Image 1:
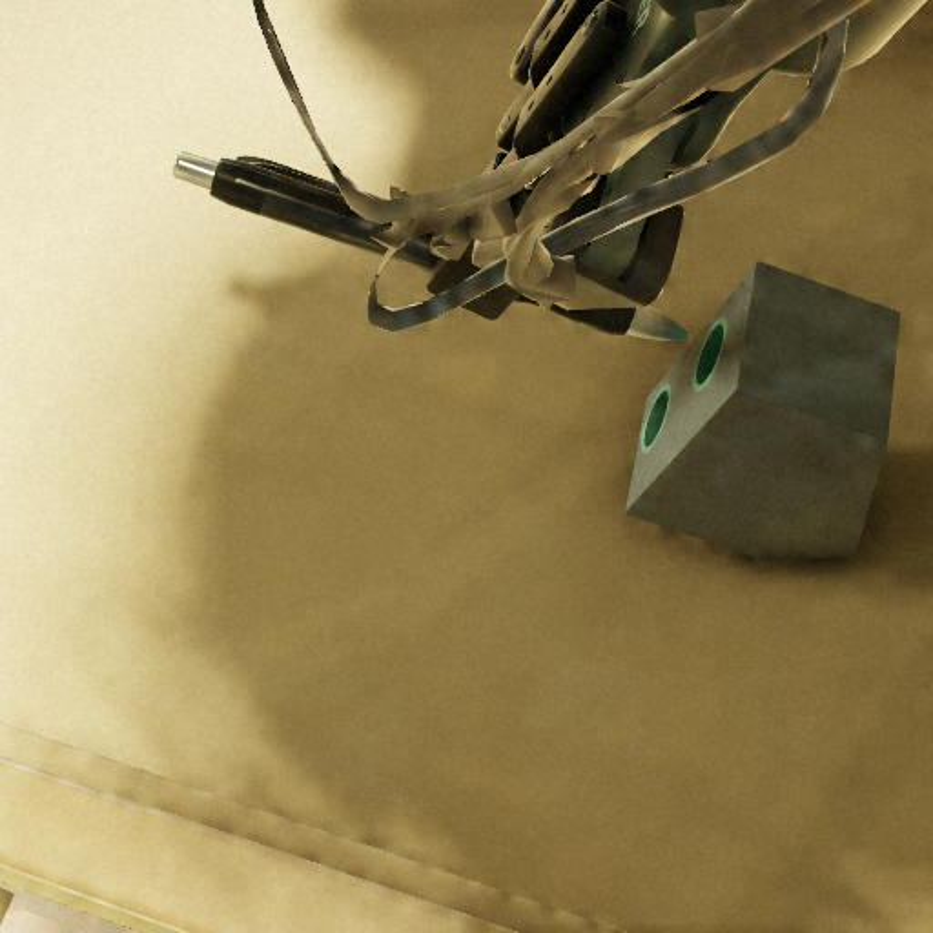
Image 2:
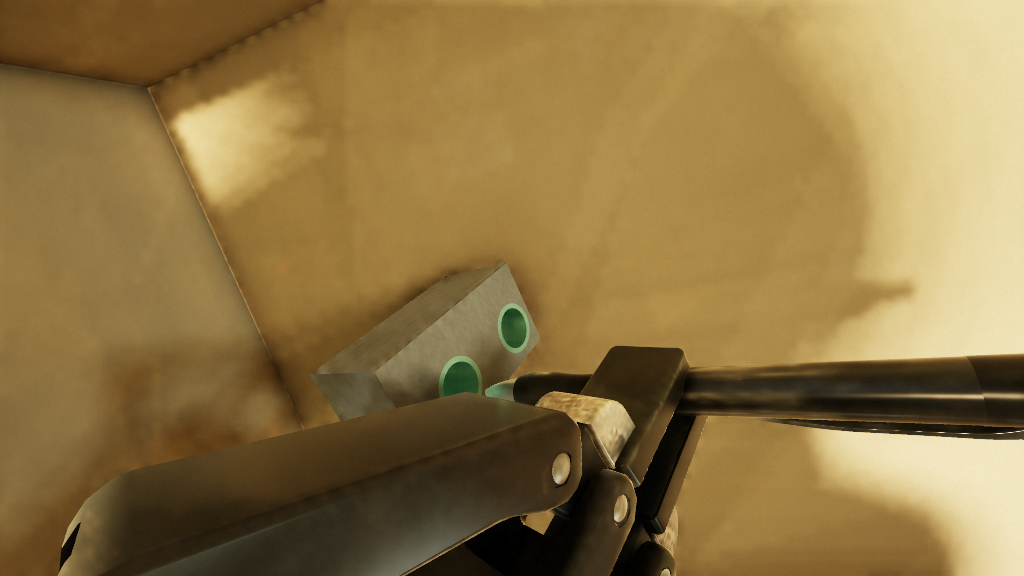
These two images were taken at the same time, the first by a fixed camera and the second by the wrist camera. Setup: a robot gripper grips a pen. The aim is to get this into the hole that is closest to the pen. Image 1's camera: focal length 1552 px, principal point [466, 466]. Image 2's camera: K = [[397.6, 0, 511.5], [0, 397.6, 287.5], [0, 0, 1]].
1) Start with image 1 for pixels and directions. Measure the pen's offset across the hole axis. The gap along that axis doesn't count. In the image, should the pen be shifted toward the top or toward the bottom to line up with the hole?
Toward the bottom
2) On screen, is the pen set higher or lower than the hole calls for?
higher
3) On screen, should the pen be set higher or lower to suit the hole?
lower
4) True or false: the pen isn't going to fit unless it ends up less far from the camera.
True
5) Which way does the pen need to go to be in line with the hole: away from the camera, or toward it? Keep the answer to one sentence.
It needs to go toward the camera.
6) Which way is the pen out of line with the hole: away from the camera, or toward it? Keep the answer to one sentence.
It is out of line away from the camera.
